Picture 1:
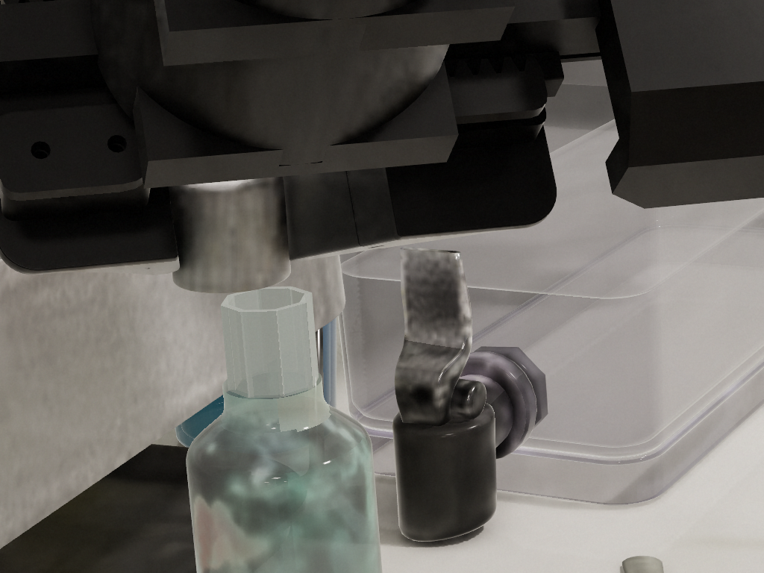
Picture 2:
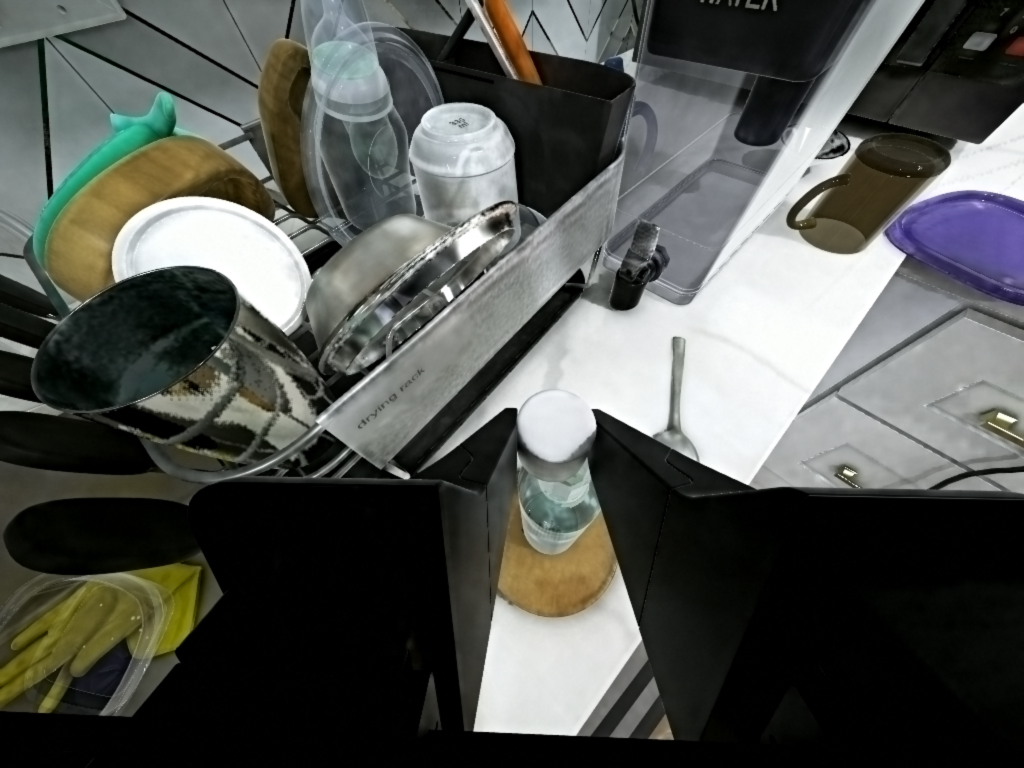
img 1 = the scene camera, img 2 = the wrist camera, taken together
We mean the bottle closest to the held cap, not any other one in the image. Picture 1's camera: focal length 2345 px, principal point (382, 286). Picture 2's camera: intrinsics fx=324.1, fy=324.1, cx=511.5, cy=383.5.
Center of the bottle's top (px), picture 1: (266, 298)
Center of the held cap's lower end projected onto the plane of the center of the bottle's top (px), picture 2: (550, 451)
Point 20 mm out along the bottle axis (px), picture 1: (258, 198)
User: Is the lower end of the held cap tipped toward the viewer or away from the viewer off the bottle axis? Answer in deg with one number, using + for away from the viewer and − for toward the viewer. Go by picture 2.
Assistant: 1
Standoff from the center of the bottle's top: 4.2 mm
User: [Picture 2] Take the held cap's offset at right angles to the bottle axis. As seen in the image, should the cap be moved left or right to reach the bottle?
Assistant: Right
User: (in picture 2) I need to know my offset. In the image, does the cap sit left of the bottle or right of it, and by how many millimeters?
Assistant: Left of it, 6.6 mm
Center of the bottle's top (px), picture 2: (568, 463)
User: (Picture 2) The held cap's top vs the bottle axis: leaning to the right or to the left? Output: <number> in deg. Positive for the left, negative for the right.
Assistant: -1
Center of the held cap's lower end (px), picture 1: (232, 276)
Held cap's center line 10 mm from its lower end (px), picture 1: (228, 227)
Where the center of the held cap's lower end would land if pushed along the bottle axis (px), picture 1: (233, 297)
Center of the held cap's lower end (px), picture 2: (551, 447)
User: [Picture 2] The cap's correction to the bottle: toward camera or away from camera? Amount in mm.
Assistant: Toward camera, 2.5 mm.
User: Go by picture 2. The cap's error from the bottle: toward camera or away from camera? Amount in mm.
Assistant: Away from camera, 2.5 mm.
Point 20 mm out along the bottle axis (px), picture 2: (575, 442)
